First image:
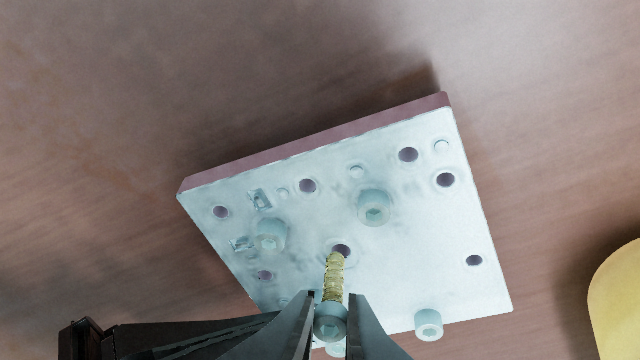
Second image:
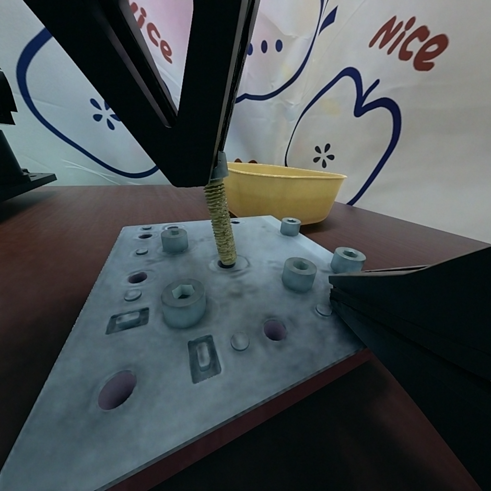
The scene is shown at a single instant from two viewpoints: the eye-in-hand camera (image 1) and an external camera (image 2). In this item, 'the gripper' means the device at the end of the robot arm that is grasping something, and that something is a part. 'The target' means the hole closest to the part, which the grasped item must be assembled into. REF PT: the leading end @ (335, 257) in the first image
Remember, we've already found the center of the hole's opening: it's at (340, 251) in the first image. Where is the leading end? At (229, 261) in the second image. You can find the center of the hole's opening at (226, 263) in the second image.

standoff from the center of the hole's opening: 2.4 mm

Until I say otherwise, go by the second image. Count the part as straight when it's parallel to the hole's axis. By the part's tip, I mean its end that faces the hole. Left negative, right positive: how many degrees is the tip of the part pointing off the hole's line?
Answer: 11°

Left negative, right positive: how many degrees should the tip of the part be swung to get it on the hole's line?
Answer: -11°
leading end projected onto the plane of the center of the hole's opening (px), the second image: (229, 265)
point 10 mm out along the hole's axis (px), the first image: (339, 268)
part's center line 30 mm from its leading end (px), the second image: (215, 194)
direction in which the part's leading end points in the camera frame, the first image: [0.08, -0.42, 0.91]
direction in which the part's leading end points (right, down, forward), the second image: [0.13, 0.88, 0.45]
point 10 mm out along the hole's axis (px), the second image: (226, 244)

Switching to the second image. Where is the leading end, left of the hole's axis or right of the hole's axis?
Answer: right

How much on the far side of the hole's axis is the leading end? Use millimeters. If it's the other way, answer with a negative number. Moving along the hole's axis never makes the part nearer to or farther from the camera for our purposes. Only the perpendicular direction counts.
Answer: -2.3

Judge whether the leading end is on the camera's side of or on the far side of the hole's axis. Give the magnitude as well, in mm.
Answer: camera's side, 2.3 mm
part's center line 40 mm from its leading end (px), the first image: (329, 323)
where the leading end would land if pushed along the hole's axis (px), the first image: (335, 253)
